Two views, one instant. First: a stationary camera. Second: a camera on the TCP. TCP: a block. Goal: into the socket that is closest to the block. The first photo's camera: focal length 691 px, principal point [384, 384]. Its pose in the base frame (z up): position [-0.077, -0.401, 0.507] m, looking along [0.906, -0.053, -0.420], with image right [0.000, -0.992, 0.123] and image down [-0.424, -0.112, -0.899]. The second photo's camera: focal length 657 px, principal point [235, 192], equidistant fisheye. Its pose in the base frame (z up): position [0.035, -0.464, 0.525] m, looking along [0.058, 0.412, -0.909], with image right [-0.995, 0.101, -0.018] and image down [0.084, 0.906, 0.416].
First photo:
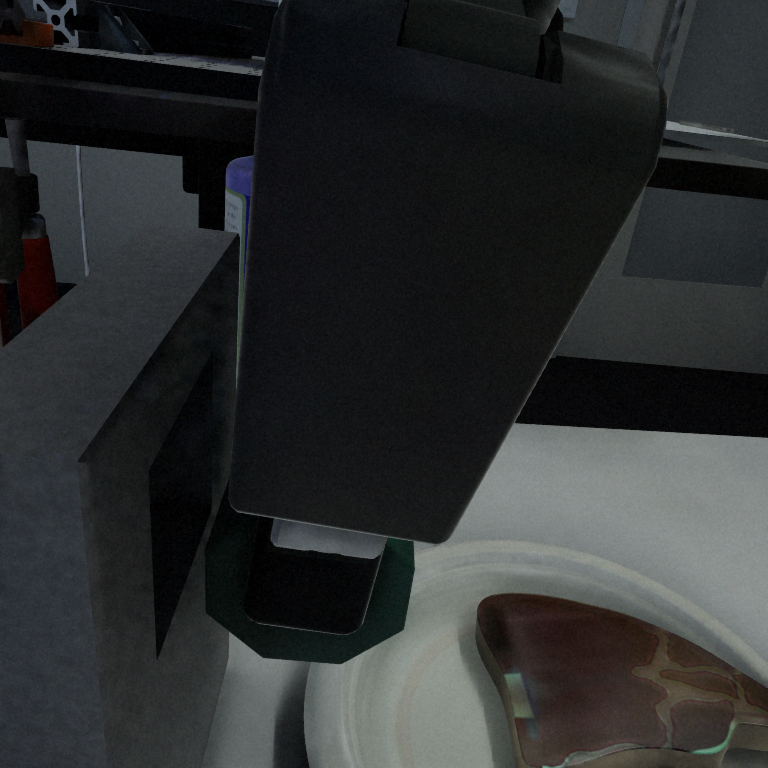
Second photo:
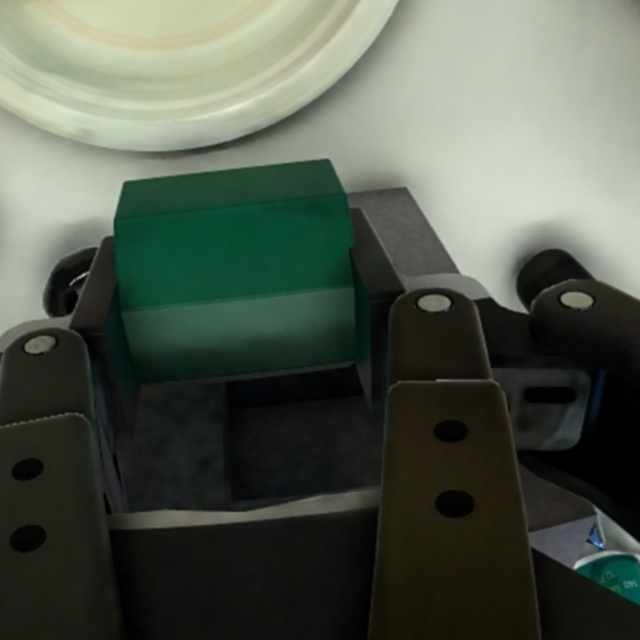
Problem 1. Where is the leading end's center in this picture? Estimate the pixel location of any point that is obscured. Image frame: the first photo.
[226, 514]
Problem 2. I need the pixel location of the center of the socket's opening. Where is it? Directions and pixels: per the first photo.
[186, 494]
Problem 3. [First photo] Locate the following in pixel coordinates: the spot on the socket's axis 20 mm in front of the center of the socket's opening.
[297, 505]
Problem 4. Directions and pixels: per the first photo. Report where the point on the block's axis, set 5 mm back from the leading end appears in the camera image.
[250, 516]
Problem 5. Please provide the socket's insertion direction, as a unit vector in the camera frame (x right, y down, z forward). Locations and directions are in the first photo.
[-0.99, -0.11, -0.05]
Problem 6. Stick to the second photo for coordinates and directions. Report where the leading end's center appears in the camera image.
[247, 354]
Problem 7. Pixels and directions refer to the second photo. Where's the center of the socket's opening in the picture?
[328, 412]
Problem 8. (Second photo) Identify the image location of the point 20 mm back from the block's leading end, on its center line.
[237, 273]
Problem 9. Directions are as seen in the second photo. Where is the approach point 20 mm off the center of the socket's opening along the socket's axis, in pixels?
[326, 330]
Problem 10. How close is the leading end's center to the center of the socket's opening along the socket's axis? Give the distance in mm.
4.4 mm
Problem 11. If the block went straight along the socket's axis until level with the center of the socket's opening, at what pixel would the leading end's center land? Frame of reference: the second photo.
[249, 370]
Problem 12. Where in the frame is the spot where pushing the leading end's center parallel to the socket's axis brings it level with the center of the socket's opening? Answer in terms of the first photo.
[205, 512]
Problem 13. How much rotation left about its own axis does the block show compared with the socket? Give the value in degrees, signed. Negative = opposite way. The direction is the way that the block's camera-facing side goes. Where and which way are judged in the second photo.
-1
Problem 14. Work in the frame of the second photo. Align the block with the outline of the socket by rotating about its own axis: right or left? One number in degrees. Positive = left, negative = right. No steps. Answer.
1
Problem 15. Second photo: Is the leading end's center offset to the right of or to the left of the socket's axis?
Left
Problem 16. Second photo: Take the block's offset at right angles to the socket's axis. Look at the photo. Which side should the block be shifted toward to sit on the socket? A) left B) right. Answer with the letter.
B
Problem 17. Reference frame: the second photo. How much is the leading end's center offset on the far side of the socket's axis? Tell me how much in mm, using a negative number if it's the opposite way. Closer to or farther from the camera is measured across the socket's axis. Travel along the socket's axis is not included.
14.9
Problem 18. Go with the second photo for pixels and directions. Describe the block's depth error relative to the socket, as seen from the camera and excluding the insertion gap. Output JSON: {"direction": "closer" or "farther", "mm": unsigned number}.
{"direction": "farther", "mm": 14.9}
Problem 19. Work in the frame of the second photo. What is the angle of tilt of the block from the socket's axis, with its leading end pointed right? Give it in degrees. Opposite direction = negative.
0
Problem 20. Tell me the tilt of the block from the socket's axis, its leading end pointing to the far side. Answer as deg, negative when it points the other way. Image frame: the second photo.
1
